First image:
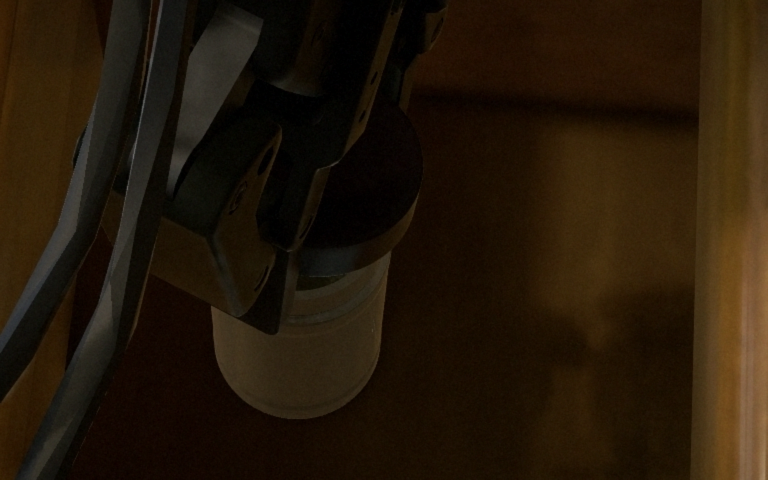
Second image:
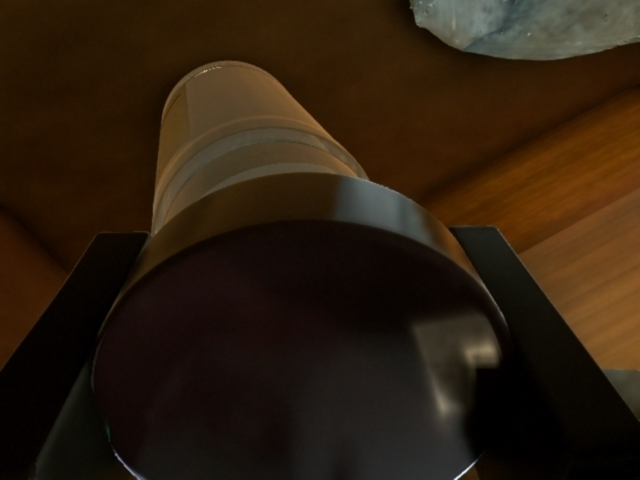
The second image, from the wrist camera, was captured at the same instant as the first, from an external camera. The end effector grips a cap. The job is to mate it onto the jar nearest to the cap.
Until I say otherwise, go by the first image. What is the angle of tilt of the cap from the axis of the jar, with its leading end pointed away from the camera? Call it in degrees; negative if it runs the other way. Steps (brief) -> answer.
Leading end at (311, 186)
10 mm back along its center line: (316, 159)
If it were straight, that would be at (311, 168)
The difference has a component of 8.5 px away from the camera
At about 4.52 px/mm, that's 8.5 / 4.52 = 1.9 mm
Its back end leans asin(1.9 / 10) = 11° that way, so its leading end points toward the camera
So: -11
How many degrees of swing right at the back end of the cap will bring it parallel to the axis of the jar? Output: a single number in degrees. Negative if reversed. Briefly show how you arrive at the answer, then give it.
Leading end at (311, 186)
10 mm back along its center line: (316, 159)
If it were straight, that would be at (311, 168)
The difference has a component of 6.0 px right
At about 4.9 px/mm, that's 6.0 / 4.9 = 1.2 mm
Its back end leans asin(1.2 / 10) = 7° that way, so its leading end points left
So: -7
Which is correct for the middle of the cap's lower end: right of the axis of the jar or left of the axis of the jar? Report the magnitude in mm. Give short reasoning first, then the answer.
Leading end at (311, 186), jar at (297, 216)
Gap along the axis ≈ 17.4 mm
Pushed straight on, it lands at (311, 216)
Its miss has a component of 13.7 px right
Scale that way ≈ 4.64 px/mm
Offset = 13.7 / 4.64 = 3.0 mm
So: right, 3.0 mm
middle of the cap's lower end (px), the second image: (304, 335)
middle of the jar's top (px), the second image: (286, 277)
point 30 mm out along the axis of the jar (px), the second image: (345, 429)
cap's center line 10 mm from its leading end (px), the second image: (306, 397)
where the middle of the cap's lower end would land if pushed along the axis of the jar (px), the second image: (277, 264)
